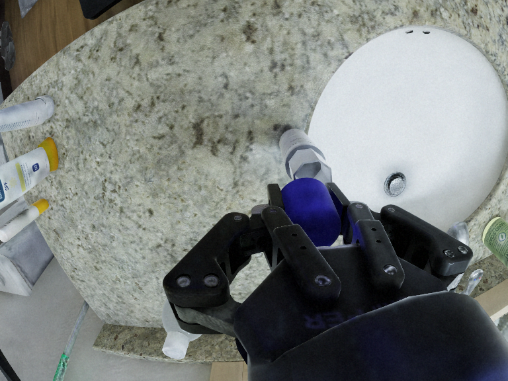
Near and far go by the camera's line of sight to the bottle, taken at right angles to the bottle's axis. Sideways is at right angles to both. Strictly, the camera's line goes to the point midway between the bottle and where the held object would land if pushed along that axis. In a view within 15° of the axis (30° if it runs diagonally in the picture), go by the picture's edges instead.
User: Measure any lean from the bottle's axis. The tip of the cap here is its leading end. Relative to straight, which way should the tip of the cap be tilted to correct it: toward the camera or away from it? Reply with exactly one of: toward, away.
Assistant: away
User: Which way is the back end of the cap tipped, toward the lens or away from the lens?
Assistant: Away from the lens
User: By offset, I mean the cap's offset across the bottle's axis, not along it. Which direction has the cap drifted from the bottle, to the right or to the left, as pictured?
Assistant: It has drifted to the left.
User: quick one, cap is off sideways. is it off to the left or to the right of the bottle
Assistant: to the left
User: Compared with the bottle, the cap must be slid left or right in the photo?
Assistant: Right
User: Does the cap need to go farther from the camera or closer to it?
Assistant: Closer to the camera, by 4.8 mm.
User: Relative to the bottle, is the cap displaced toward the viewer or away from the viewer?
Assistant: Away from the viewer
